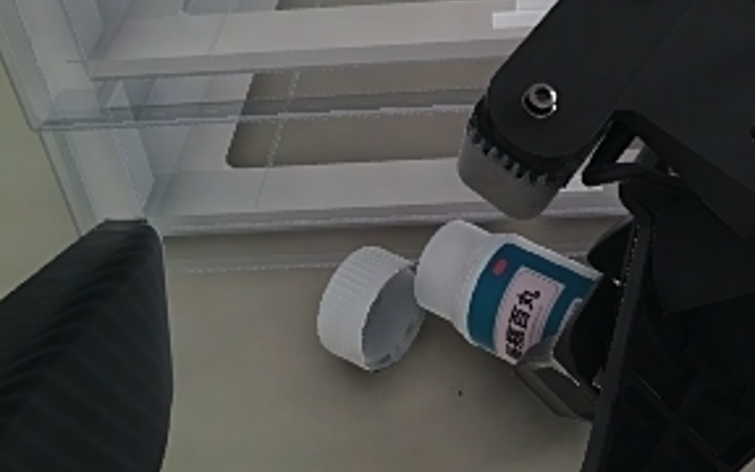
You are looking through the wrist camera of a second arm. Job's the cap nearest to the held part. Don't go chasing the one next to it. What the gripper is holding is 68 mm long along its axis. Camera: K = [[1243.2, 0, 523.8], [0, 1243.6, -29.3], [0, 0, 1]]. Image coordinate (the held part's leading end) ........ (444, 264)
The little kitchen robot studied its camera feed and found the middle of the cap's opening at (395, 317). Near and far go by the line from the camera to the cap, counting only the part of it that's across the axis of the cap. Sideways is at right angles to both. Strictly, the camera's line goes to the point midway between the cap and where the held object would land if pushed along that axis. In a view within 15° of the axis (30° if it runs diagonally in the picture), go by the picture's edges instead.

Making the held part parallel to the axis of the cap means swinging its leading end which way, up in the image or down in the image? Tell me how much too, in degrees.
Down, 2°

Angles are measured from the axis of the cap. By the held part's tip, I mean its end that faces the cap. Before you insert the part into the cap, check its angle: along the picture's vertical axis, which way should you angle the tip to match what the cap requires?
Down

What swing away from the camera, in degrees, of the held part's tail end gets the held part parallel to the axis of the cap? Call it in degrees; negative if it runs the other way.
1

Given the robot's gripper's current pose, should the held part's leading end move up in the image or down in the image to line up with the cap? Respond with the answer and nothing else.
Down

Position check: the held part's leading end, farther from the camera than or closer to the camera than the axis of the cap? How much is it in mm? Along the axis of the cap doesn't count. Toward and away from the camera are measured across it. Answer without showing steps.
Farther, 10 mm

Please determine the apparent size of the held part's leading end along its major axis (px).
95 px

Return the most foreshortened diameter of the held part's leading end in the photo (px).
46 px

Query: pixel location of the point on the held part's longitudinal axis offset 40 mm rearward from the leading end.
(543, 311)

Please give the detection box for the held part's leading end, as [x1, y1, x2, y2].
[414, 220, 472, 308]

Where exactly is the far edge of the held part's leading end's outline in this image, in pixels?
(464, 274)

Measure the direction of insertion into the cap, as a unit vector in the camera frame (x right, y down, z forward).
[-0.84, -0.23, 0.49]

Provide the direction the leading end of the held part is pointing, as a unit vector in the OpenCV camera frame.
[-0.82, -0.25, 0.52]

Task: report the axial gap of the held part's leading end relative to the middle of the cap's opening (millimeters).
3 mm

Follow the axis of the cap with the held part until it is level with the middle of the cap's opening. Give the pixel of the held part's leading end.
(437, 261)

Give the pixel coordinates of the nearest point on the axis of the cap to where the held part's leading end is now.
(402, 321)
